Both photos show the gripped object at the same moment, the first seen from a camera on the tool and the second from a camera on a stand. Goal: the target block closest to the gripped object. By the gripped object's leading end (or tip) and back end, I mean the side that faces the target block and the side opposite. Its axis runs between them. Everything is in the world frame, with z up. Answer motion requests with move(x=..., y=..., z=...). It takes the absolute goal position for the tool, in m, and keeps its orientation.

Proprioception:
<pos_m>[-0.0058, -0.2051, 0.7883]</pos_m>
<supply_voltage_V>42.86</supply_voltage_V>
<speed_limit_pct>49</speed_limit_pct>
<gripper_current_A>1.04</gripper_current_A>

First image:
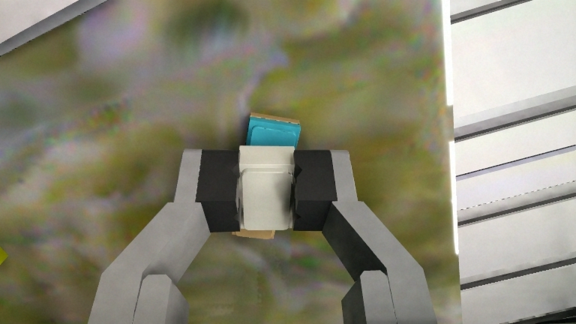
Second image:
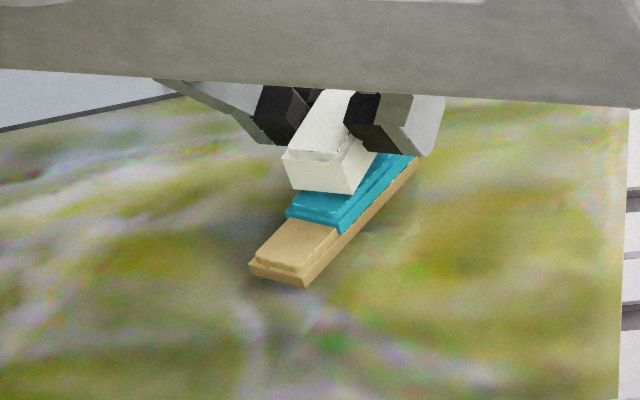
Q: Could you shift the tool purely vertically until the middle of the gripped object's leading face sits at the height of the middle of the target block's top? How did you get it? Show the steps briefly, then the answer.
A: Now at [-0.0058, -0.2051, 0.7883]
Move by [0.0000, 0.0000, -0.0038]
x: -0.0058 + 0.0000 = -0.0058
y: -0.2051 + 0.0000 = -0.2051
z: 0.7883 - 0.0038 = 0.7845
=> move(x=-0.0058, y=-0.2051, z=0.7845)

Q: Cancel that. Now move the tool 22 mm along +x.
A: move(x=0.0162, y=-0.2051, z=0.7883)
